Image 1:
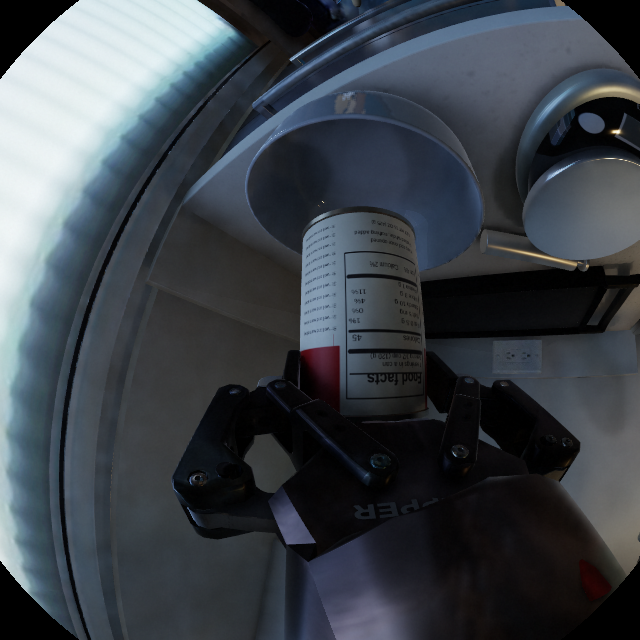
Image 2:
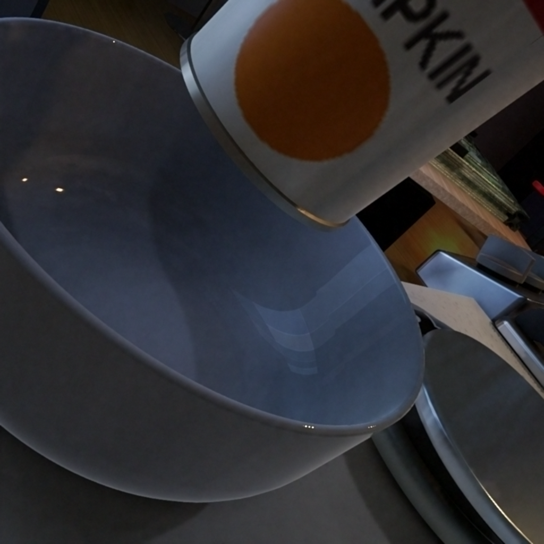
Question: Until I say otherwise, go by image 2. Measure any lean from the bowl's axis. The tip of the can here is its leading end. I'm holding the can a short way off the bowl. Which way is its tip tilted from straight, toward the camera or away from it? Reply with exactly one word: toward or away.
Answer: away

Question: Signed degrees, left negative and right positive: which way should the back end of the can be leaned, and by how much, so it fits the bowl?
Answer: -10°

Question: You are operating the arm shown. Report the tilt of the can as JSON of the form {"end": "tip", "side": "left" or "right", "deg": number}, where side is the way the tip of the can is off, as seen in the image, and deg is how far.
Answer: {"end": "tip", "side": "left", "deg": 10}

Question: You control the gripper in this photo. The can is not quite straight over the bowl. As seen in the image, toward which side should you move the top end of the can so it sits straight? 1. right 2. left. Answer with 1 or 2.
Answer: 2

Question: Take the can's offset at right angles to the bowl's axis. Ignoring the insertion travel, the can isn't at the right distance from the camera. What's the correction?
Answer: Bring it closer to the camera.

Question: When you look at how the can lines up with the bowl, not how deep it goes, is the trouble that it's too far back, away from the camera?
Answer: Yes

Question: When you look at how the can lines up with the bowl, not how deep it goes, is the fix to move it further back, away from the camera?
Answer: No
